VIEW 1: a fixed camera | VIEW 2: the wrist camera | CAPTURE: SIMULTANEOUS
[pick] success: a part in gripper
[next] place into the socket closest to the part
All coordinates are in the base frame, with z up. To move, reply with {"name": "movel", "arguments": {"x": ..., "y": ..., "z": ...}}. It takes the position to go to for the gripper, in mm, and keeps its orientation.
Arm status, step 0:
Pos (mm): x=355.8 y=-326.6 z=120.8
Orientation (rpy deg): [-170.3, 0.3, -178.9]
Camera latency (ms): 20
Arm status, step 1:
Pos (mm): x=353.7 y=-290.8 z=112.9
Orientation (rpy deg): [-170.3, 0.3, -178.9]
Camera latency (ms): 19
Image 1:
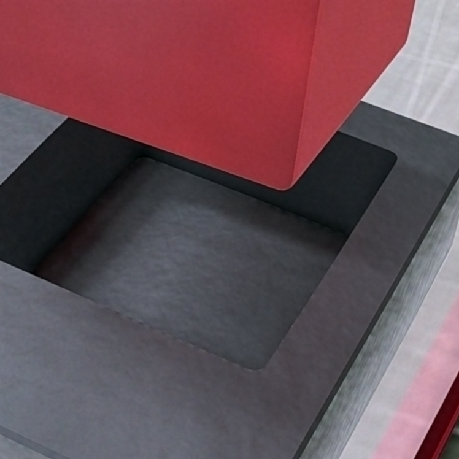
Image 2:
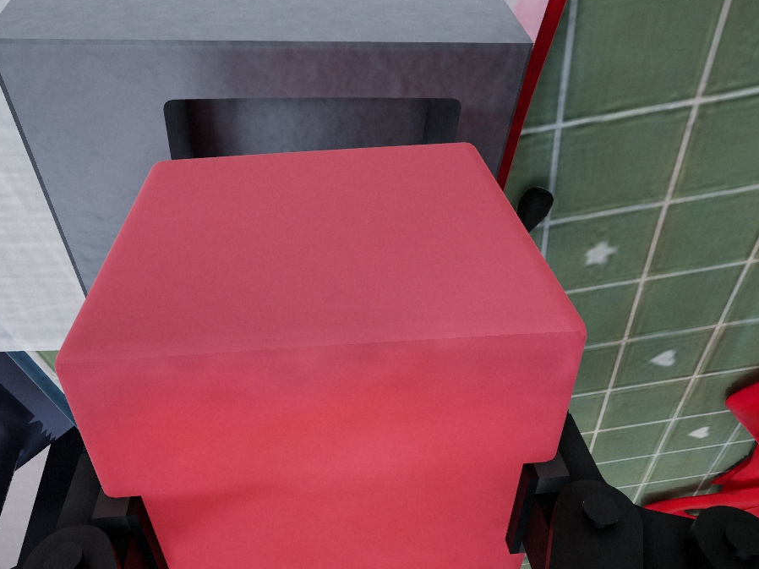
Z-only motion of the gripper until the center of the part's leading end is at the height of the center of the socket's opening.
{"name": "movel", "arguments": {"x": 353.7, "y": -290.8, "z": 79.8}}
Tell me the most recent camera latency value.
19 ms
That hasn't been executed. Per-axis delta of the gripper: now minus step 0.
x=-2.1 y=35.8 z=-7.9
